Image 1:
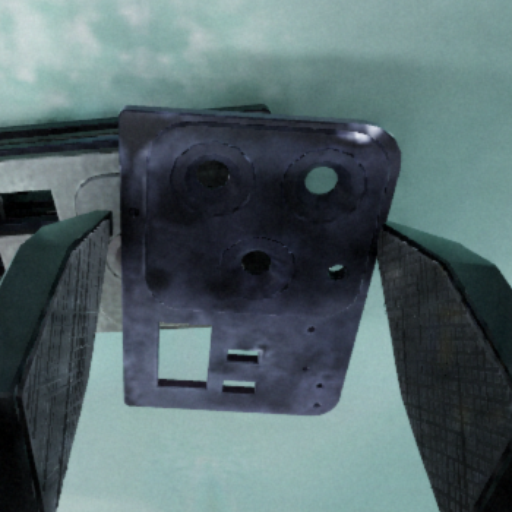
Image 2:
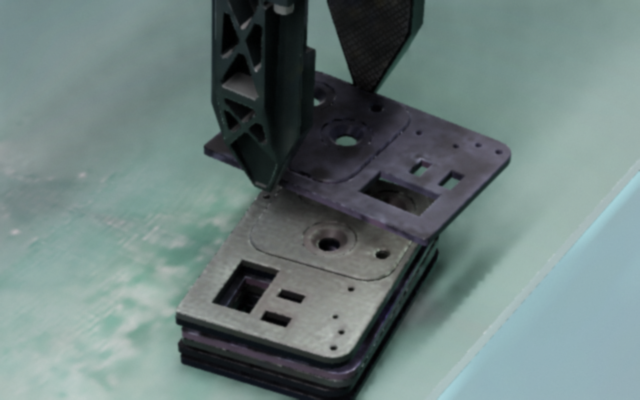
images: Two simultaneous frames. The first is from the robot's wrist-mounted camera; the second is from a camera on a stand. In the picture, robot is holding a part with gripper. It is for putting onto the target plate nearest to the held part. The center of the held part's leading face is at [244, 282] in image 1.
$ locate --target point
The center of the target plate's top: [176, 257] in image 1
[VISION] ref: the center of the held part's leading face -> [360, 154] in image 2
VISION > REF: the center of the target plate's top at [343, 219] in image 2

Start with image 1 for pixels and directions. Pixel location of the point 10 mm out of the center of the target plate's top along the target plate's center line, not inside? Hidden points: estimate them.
[172, 285]
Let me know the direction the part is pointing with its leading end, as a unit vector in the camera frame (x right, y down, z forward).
[0.02, -0.49, 0.87]
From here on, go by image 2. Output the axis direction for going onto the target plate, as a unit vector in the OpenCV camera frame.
[0.00, 0.77, 0.63]
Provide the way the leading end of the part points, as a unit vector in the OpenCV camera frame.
[-0.01, 0.79, 0.62]
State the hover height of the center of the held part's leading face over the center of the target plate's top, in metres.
0.0120 m
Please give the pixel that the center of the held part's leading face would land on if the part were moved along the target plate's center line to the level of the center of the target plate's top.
[360, 187]
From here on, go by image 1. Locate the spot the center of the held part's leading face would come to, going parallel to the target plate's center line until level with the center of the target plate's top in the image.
[243, 248]
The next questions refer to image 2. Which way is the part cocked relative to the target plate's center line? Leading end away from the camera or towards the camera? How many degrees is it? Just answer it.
towards, 1°
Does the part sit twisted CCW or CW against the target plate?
It sits twisted 10° CW.
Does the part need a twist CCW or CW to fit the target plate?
It needs a 10° twist CCW.
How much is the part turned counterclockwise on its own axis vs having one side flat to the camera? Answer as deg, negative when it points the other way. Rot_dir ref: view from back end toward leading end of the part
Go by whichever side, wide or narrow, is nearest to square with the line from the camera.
-32
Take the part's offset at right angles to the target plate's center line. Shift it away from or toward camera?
Toward
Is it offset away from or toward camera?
Away
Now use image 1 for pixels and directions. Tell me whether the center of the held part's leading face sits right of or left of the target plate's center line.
right
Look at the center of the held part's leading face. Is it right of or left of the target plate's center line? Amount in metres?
right, 0.0150 m
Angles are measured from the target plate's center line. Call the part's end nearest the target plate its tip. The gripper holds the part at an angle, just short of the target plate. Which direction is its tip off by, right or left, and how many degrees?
Left, 2 degrees
